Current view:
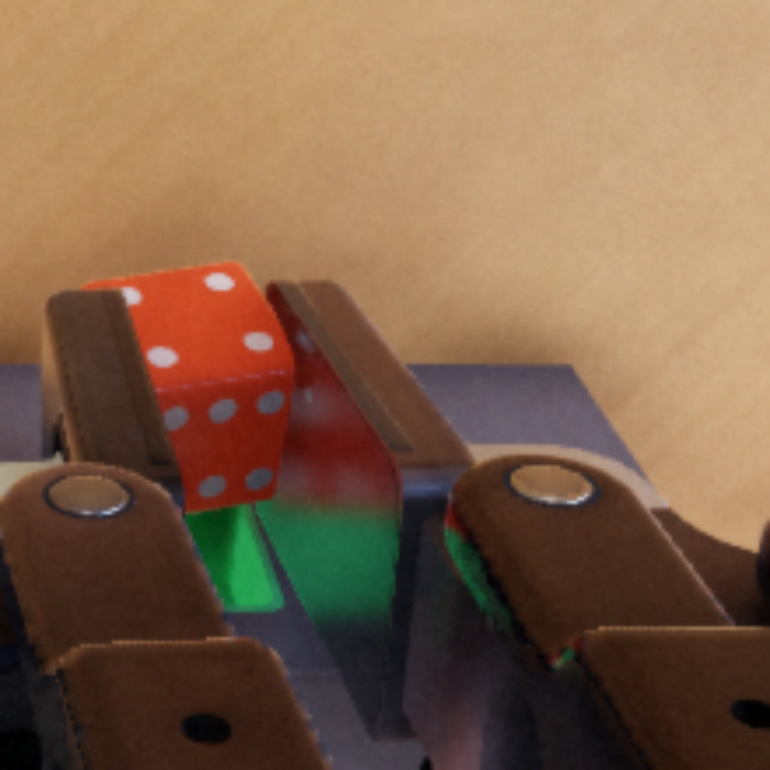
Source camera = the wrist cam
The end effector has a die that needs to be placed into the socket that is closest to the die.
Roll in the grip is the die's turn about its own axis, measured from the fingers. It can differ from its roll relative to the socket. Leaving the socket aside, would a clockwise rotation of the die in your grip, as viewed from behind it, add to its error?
No

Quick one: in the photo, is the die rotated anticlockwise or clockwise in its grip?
It's rotated anticlockwise in its grip.

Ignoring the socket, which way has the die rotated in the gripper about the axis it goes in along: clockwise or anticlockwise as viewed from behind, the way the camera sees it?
anticlockwise

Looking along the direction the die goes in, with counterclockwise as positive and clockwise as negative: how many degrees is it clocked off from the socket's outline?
12°

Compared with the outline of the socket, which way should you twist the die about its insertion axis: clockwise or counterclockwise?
Twist it clockwise.

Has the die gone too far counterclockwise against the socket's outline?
Yes

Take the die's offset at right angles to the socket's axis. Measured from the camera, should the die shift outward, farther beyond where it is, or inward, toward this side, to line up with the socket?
Inward

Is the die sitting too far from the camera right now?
Yes

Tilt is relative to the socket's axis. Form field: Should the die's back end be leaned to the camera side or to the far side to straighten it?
The back end should be leaned 8° to the far side.

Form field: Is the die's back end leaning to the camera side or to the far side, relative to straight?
The back end leans 8° to the camera side.

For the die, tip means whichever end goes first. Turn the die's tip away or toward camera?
toward
